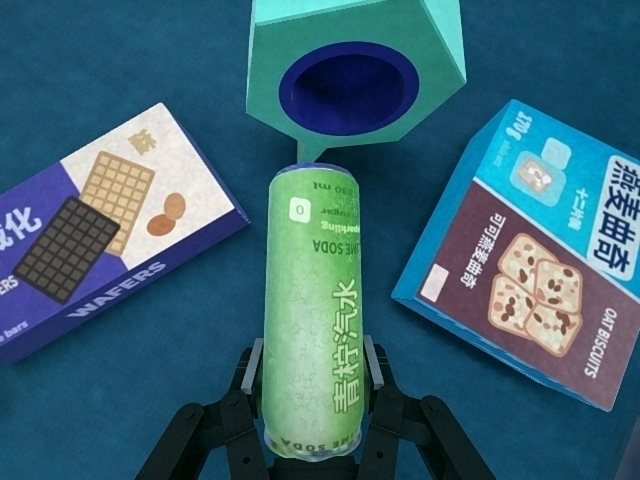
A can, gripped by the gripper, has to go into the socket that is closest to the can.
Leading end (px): (314, 179)
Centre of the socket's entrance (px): (347, 100)
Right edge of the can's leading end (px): (353, 178)
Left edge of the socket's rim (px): (291, 101)
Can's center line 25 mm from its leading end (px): (314, 217)
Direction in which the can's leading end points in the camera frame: [0.00, -0.98, 0.17]
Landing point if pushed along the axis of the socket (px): (314, 134)
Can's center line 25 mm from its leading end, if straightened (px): (314, 217)
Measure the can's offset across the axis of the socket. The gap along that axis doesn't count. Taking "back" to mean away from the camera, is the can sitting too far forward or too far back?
too far back
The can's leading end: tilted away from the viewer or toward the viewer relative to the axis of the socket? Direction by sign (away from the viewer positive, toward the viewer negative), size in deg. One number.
1
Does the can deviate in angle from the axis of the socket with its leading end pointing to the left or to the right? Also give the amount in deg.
0°
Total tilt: 1°
